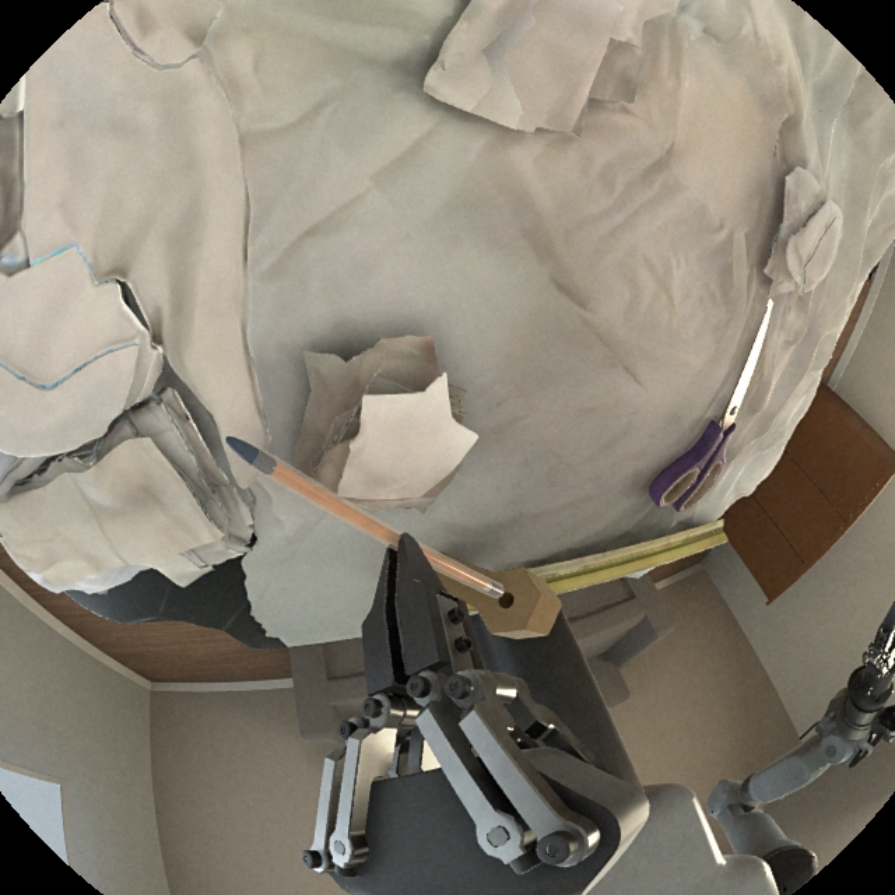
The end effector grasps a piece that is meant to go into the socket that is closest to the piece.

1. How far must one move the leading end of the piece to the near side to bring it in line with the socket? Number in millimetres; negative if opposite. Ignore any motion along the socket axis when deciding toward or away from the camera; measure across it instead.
-8.4
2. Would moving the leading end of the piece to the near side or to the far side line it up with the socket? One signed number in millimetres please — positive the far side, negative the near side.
8.4
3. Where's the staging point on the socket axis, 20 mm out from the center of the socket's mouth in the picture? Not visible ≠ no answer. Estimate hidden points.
(489, 593)
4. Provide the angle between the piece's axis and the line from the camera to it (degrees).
38.9
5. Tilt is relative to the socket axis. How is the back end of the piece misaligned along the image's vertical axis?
Tilted up
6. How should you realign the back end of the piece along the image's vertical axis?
Tilt it down
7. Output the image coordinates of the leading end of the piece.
(498, 591)
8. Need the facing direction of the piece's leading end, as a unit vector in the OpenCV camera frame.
[0.65, 0.52, 0.55]
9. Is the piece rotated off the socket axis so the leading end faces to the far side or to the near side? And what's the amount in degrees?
8.4° to the near side
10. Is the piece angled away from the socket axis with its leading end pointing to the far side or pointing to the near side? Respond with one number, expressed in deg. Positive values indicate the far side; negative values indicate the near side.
-8.4
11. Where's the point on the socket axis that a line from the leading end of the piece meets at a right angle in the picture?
(483, 591)
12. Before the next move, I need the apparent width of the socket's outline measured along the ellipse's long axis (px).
17
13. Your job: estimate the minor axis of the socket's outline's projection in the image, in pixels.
15
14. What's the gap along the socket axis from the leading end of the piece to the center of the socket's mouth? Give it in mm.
26.2 mm
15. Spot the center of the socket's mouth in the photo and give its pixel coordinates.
(506, 600)
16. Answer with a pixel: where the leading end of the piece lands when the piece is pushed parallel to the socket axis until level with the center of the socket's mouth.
(520, 600)
